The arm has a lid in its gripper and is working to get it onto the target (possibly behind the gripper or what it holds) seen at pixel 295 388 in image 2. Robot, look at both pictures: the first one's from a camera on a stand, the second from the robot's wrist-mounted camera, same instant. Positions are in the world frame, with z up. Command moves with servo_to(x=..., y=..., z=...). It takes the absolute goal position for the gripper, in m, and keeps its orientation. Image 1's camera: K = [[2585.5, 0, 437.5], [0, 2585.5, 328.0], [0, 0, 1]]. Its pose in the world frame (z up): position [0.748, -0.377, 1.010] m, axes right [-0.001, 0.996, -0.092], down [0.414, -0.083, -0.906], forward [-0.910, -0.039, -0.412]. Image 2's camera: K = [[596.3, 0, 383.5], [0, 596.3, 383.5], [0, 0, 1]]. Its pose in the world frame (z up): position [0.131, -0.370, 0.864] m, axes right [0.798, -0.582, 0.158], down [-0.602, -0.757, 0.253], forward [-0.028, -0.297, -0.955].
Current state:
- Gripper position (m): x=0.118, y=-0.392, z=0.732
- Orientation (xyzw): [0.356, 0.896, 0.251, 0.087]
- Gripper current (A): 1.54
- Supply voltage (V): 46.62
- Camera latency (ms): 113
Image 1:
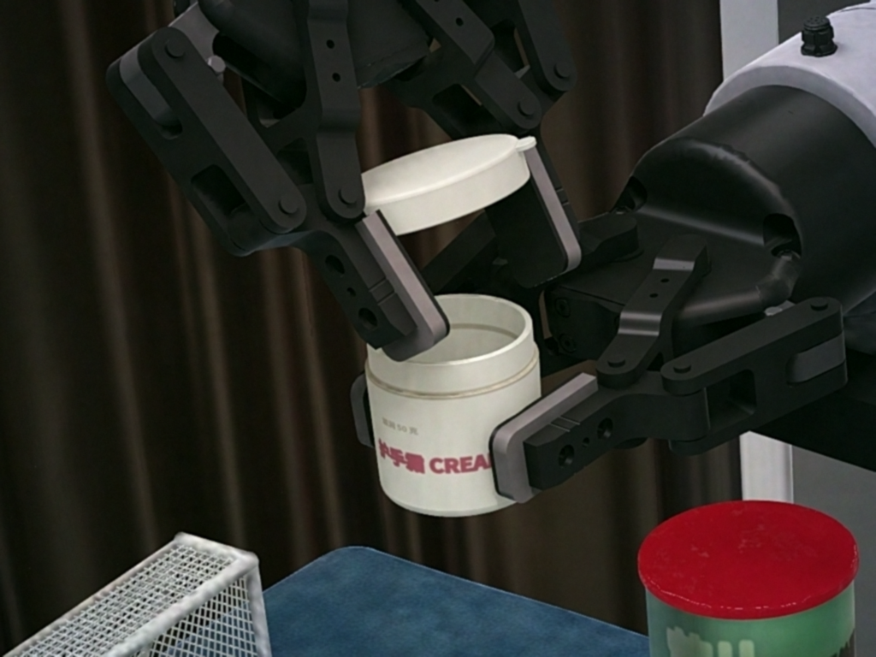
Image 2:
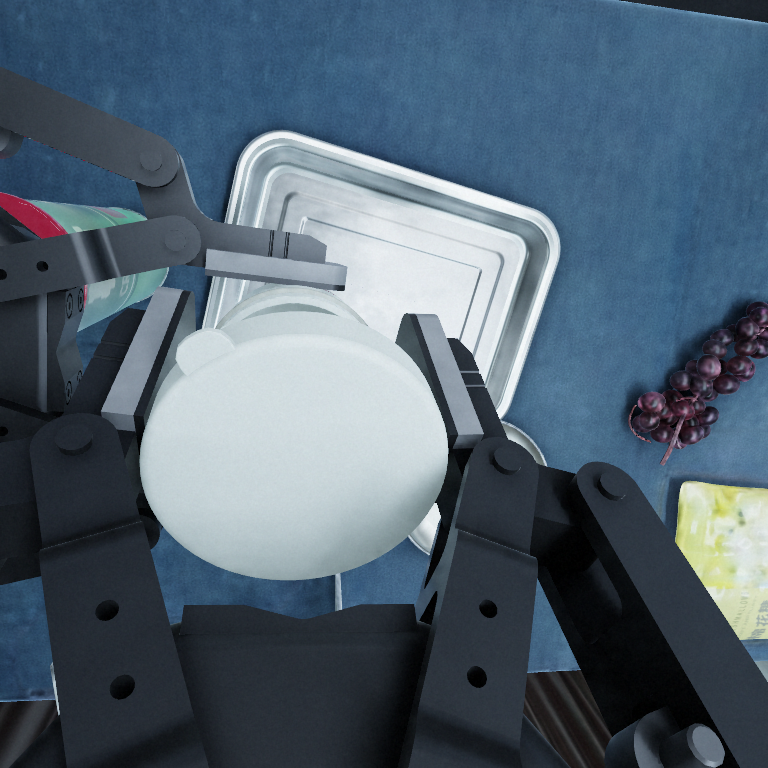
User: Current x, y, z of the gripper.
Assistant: x=0.118, y=-0.392, z=0.732

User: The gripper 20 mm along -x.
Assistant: servo_to(x=0.098, y=-0.392, z=0.732)

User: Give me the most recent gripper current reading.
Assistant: 1.54 A
